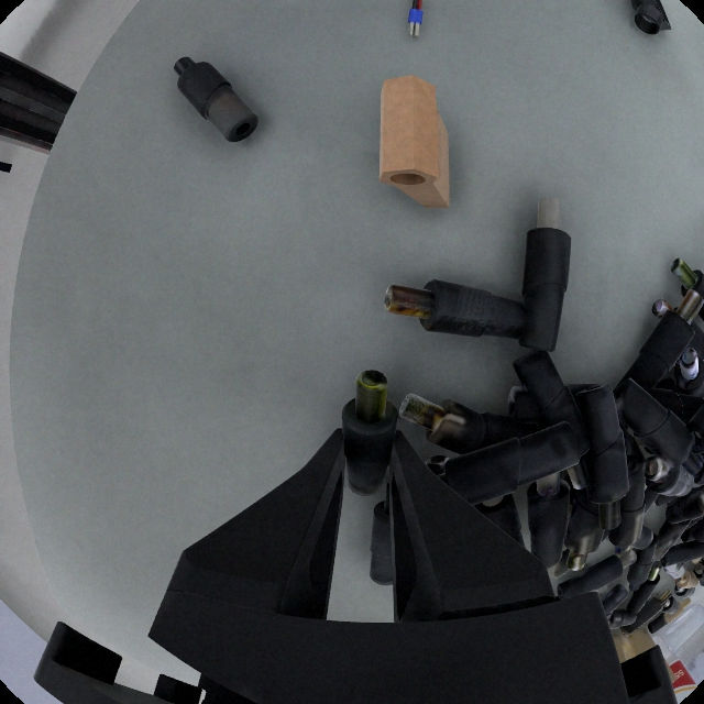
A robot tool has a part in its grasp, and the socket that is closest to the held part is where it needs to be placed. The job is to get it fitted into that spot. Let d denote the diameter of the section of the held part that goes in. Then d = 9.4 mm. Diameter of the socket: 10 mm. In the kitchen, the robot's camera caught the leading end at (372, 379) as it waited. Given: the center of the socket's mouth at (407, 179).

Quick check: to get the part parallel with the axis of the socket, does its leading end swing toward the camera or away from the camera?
Away

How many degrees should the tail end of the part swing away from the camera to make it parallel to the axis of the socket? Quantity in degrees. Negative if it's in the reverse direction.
-26

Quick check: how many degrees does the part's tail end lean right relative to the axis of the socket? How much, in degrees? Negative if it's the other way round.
-1

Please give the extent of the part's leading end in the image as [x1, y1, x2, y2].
[355, 368, 388, 390]

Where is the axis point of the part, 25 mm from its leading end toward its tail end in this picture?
(368, 434)

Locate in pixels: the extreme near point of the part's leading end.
(370, 390)

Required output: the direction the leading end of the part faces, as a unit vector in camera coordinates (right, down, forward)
[0.00, -0.80, -0.60]

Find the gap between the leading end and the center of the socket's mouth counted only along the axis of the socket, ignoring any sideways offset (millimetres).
57.0 mm
